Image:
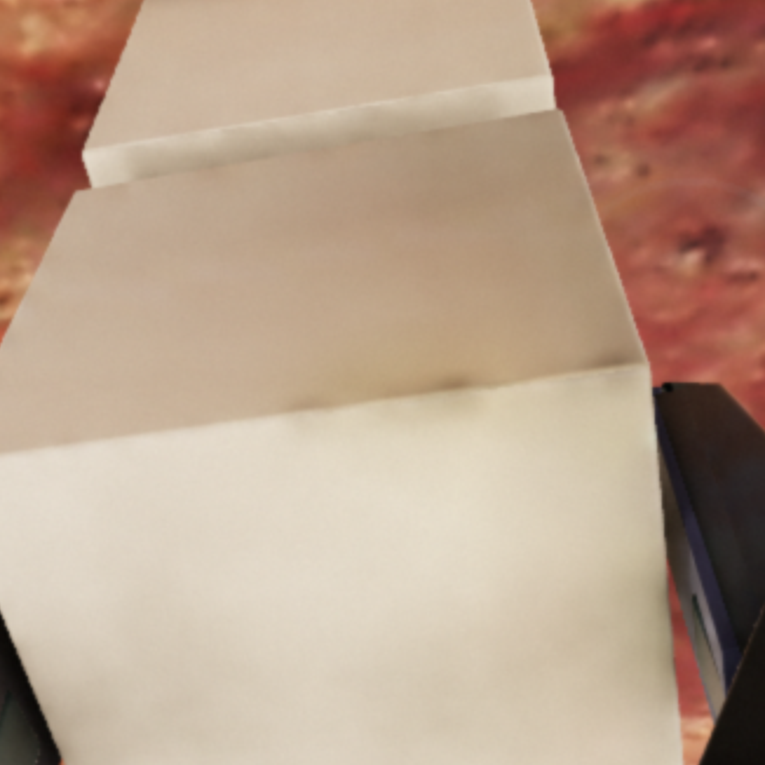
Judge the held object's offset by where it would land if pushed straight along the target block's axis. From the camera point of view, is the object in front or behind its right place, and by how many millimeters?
Behind, 1.1 mm

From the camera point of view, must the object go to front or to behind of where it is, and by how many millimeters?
To front, 1.1 mm

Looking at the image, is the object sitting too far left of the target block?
No

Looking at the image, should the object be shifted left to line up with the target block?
Yes

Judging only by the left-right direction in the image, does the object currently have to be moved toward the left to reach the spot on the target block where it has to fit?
Yes

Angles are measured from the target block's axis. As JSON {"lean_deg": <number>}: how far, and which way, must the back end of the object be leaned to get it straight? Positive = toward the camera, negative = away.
{"lean_deg": -4}
